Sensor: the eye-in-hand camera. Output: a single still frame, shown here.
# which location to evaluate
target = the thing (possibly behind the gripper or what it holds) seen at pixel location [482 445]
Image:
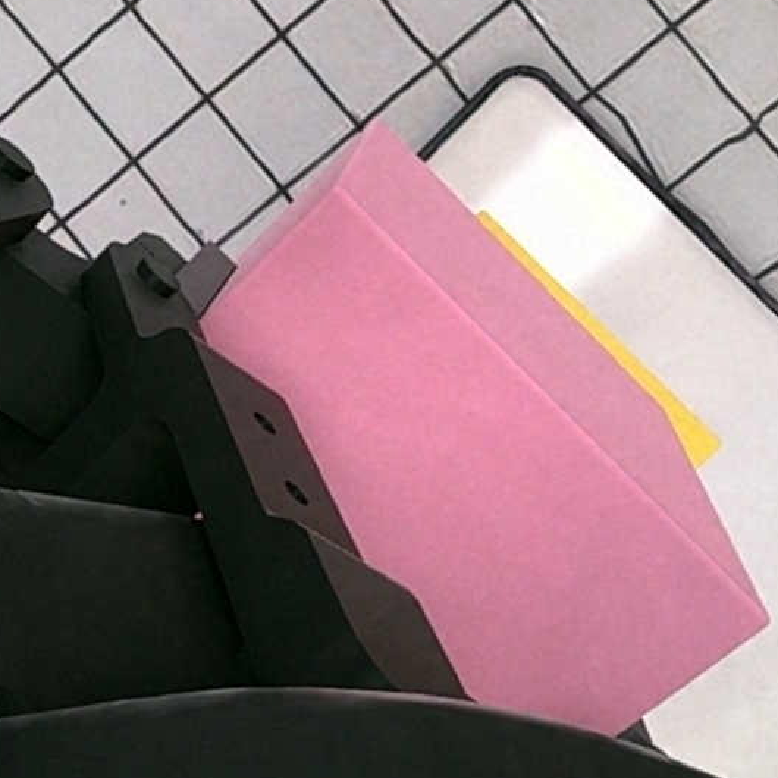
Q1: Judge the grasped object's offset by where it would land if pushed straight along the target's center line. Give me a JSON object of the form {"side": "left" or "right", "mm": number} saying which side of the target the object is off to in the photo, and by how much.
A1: {"side": "left", "mm": 21.5}
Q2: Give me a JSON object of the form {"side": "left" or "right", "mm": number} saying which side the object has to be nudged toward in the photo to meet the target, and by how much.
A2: {"side": "right", "mm": 21.5}
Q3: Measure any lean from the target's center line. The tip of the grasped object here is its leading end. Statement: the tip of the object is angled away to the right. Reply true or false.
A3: true
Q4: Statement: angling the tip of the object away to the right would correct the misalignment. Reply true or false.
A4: false
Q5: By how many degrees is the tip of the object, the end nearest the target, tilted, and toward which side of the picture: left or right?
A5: 2.2° to the right
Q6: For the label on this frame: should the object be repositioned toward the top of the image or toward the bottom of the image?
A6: Bottom
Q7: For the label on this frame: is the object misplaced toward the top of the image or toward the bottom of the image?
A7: Top
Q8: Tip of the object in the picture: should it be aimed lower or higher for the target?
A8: lower
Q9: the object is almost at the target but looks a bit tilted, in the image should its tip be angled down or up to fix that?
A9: its tip should be angled down.
